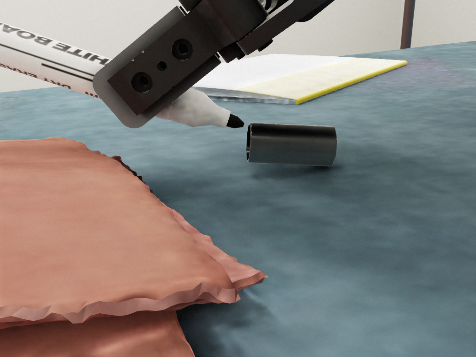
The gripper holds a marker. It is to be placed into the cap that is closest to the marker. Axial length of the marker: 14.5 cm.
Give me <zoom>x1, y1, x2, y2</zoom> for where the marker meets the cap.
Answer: <zoom>150, 60, 280, 190</zoom>
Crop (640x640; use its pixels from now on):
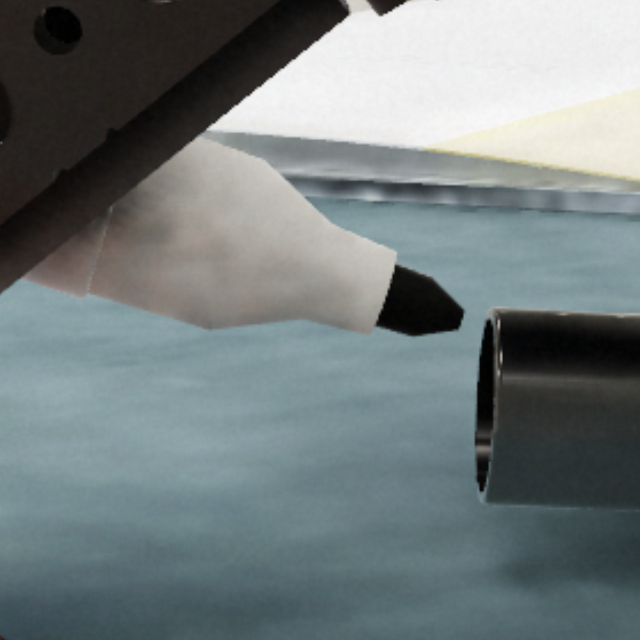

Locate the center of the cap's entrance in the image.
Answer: (485, 405)

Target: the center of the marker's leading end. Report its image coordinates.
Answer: (461, 319)

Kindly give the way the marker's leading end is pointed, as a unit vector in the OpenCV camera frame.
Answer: [0.94, 0.30, 0.14]

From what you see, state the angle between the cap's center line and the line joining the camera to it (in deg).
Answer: 84

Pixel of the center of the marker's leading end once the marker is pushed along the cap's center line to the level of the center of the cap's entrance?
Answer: (495, 321)

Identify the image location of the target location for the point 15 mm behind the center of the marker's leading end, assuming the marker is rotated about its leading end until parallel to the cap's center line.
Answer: (253, 310)

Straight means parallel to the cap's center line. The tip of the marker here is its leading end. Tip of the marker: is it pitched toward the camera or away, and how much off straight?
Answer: Away, 2°

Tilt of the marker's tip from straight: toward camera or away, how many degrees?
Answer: Away, 2°
